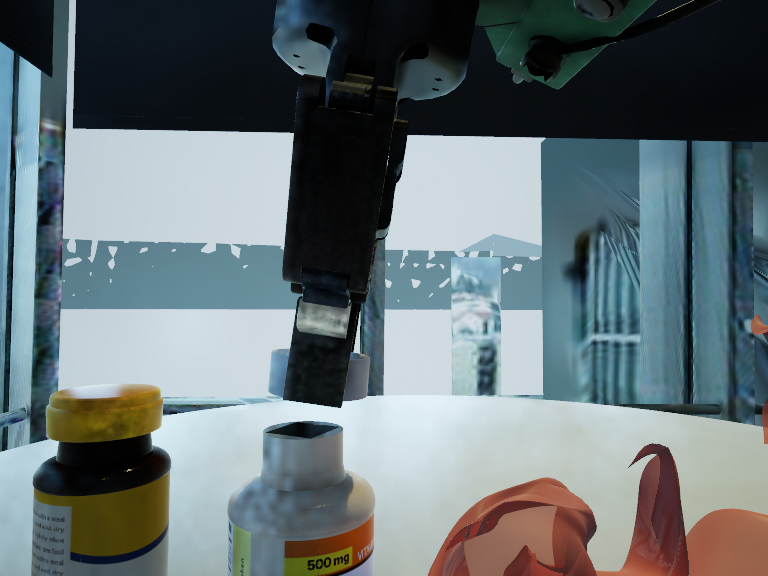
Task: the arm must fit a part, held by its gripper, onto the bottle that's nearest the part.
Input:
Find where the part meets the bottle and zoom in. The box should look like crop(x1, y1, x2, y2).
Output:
crop(190, 300, 400, 510)
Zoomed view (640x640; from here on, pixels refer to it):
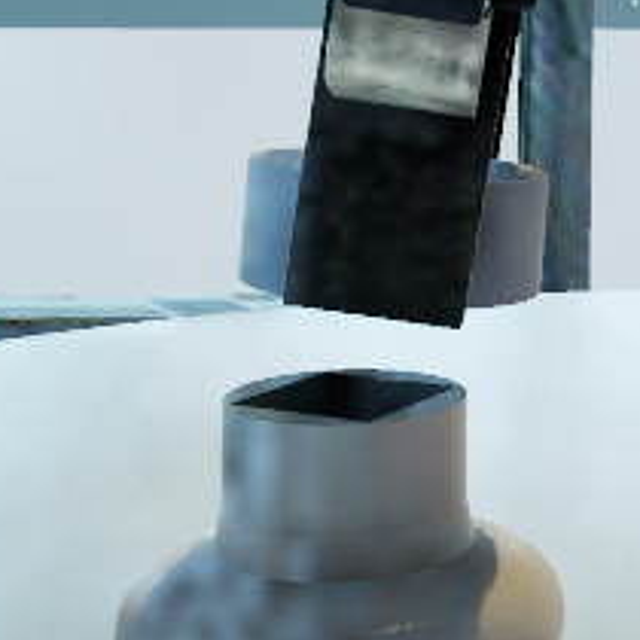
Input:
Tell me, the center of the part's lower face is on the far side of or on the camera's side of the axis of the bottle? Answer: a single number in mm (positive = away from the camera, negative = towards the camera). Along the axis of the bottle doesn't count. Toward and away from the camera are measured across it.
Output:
5
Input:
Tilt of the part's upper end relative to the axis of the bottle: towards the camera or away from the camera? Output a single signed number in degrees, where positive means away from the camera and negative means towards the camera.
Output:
-1
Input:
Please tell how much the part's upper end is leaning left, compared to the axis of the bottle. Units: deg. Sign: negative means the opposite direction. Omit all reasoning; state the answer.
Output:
-4
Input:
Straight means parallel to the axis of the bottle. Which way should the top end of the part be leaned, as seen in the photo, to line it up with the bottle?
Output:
Left
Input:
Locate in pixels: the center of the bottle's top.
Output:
(345, 395)
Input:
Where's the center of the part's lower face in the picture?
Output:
(390, 281)
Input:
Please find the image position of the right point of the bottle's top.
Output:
(467, 391)
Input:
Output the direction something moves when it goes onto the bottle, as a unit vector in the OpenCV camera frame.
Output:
[0.00, 1.00, -0.04]
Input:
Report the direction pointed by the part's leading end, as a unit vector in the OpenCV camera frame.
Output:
[-0.07, 1.00, -0.04]
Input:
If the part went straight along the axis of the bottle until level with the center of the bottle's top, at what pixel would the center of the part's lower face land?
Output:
(390, 385)
